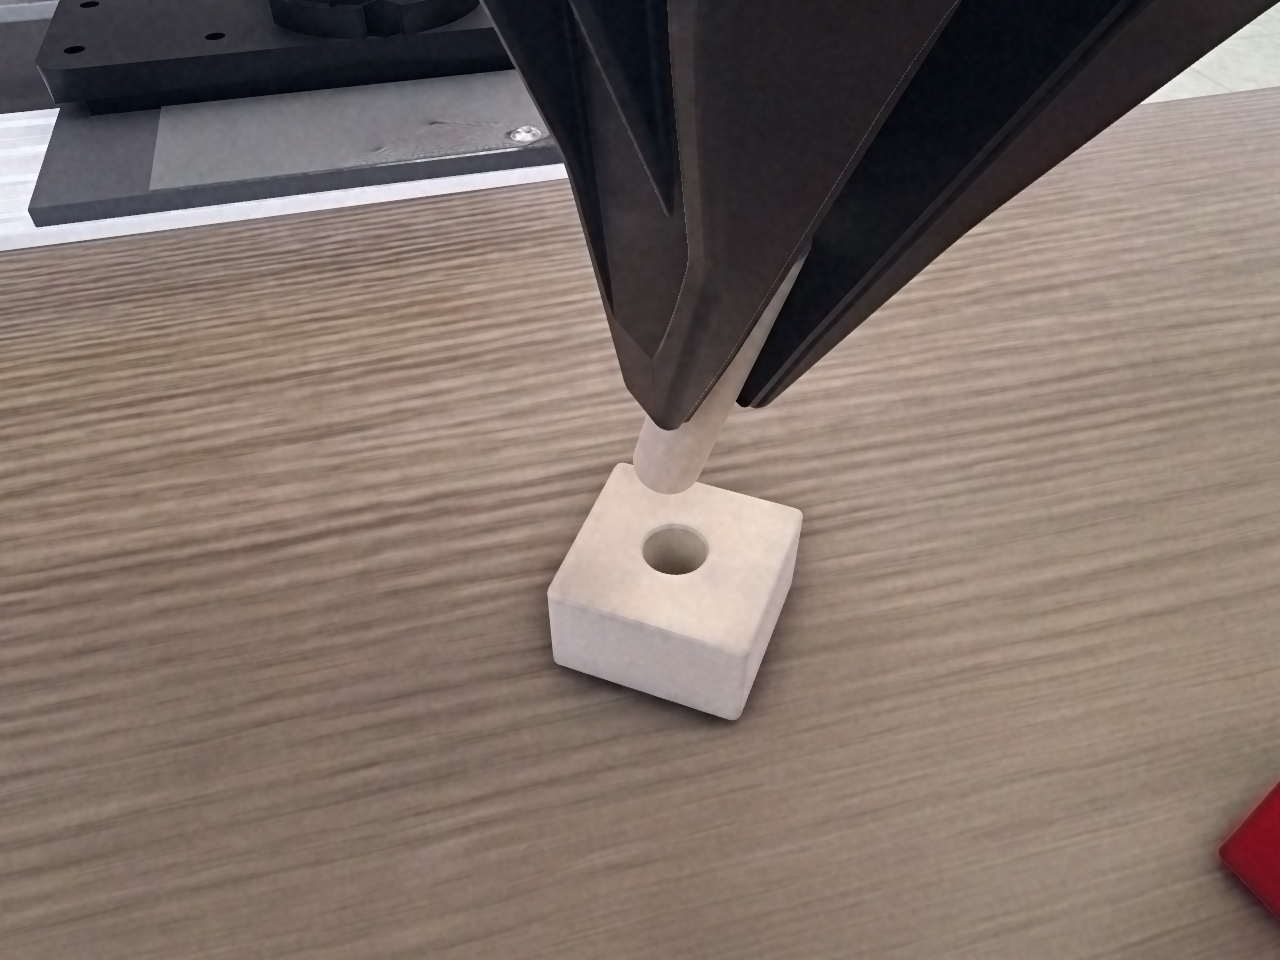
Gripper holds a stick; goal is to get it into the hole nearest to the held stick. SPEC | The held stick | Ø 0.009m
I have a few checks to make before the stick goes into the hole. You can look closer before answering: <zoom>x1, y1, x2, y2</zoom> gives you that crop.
<zoom>550, 340, 860, 650</zoom>
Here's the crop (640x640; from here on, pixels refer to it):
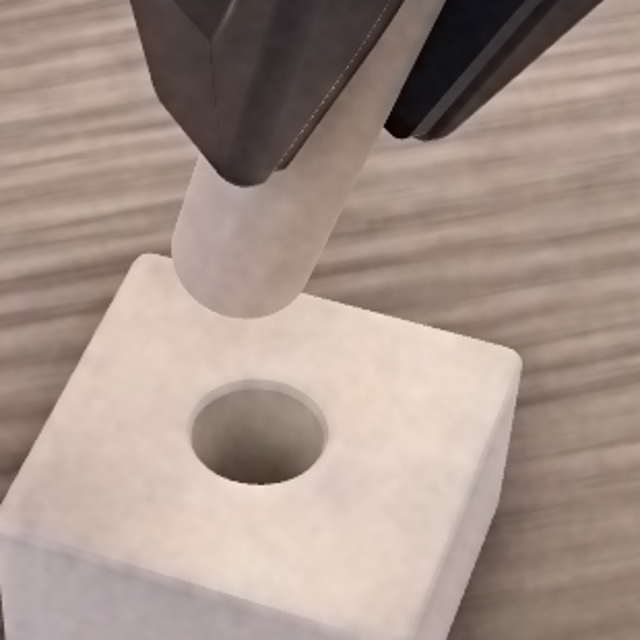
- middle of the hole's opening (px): [257, 427]
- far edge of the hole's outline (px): [259, 378]
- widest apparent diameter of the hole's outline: 136 px
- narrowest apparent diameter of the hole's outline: 101 px
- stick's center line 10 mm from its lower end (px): [269, 184]
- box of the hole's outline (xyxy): [189, 378, 325, 479]
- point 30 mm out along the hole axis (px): [272, 89]
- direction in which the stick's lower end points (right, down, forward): [-0.15, 0.41, 0.90]
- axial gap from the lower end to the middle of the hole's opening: 17 mm
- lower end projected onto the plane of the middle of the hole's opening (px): [234, 437]
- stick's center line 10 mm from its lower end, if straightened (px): [244, 135]
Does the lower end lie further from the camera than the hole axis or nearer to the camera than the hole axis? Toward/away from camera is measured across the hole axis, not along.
nearer
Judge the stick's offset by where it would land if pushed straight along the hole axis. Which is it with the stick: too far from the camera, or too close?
Too close to the camera, 1 mm.
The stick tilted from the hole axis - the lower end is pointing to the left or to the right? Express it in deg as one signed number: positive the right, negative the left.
-9
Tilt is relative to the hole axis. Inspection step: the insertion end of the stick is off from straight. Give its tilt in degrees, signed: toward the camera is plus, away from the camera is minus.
-21°
